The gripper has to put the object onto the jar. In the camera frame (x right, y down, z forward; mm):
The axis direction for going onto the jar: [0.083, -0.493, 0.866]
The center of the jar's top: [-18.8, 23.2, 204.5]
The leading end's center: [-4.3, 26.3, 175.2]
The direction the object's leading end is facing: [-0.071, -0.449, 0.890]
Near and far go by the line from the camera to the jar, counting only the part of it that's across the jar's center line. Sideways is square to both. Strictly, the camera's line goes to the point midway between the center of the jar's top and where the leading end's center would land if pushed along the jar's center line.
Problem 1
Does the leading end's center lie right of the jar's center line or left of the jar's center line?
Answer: Right
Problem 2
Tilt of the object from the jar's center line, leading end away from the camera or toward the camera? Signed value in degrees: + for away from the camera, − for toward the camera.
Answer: +5
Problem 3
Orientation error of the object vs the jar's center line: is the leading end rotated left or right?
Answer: Left
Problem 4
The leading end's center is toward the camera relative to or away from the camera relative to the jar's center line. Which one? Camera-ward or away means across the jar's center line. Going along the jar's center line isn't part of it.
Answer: Toward
